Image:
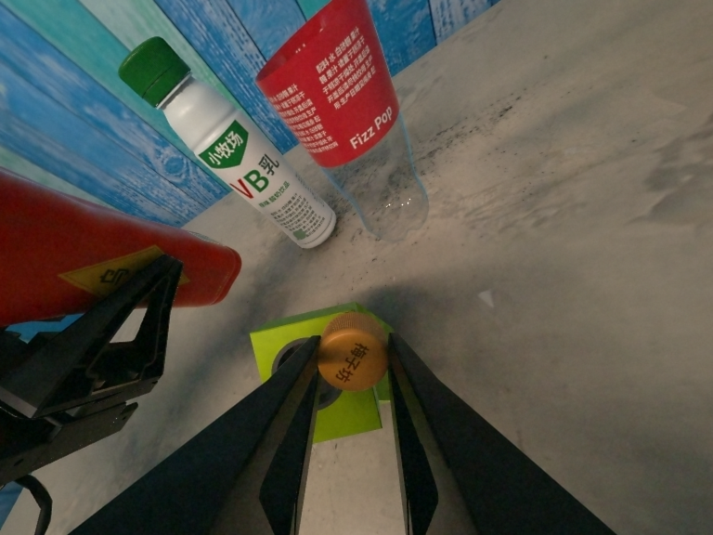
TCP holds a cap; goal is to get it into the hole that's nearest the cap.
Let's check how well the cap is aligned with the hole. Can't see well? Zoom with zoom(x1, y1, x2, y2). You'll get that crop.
zoom(260, 190, 520, 450)
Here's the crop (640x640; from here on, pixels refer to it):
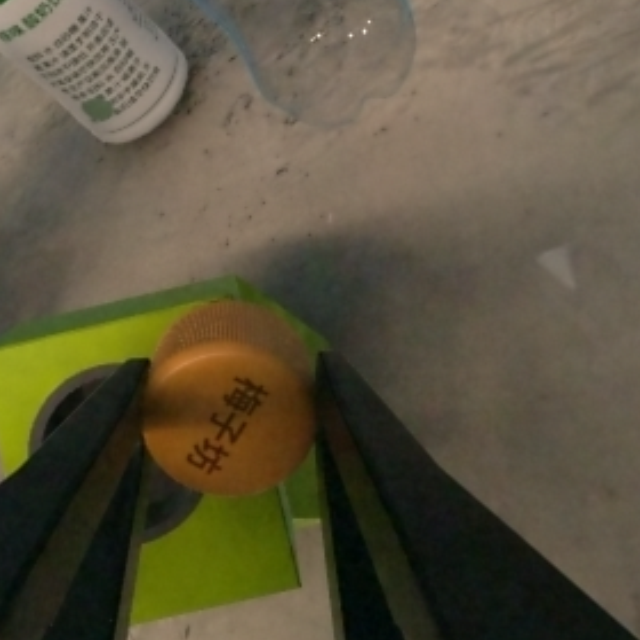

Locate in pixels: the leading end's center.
[231, 372]

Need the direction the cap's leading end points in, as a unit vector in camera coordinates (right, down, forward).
[0.02, -0.25, 0.97]

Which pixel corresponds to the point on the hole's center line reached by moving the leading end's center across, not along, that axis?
[110, 476]

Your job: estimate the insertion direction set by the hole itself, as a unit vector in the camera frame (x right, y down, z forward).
[0.01, -0.03, 1.00]

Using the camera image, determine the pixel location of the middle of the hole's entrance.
[120, 455]

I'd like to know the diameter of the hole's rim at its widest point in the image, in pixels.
160 px

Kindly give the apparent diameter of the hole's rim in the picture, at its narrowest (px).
157 px

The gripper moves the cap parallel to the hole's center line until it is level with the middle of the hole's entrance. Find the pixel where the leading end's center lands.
[232, 358]

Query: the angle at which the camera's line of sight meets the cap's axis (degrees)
33 degrees

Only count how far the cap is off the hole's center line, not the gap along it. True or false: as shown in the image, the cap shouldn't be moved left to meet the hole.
False

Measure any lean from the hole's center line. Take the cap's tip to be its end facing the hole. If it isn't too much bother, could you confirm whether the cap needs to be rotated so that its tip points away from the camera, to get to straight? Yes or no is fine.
Yes

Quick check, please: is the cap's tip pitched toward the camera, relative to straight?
Yes

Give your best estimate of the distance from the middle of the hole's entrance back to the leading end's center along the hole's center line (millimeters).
7.7 mm

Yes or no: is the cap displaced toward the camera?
Yes

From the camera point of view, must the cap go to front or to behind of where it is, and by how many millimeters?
To behind, 25.8 mm
